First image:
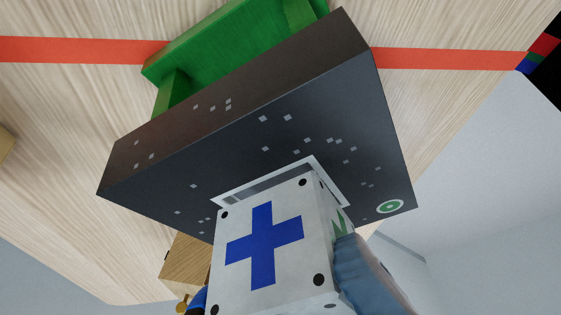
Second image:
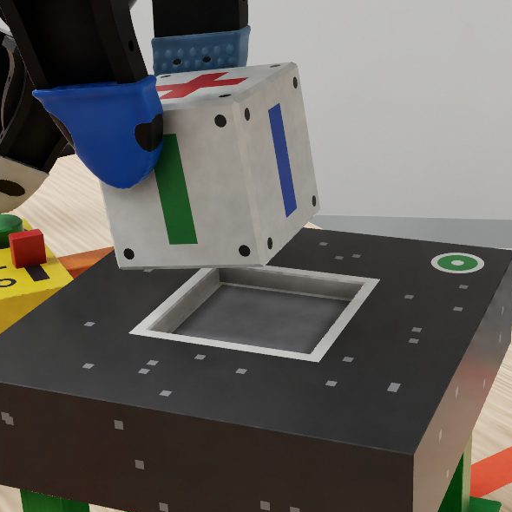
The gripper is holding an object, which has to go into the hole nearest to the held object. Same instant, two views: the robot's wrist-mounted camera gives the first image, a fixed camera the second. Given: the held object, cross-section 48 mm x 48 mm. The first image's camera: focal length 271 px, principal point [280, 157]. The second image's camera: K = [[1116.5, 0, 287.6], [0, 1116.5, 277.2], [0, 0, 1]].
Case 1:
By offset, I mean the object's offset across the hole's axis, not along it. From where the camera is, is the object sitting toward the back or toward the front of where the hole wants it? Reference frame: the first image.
front

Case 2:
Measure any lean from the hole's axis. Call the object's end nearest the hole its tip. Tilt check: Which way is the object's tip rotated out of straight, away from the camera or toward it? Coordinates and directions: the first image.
The tip is rotated 8° away from the camera.

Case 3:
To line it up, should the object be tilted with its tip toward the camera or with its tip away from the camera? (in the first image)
Tilt it 8° with its tip toward the camera.

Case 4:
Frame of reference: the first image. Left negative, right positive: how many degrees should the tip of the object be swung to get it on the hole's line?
-3°

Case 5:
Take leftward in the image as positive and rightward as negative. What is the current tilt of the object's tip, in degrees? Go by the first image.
-3°

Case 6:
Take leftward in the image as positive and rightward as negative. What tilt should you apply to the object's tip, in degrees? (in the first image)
3°
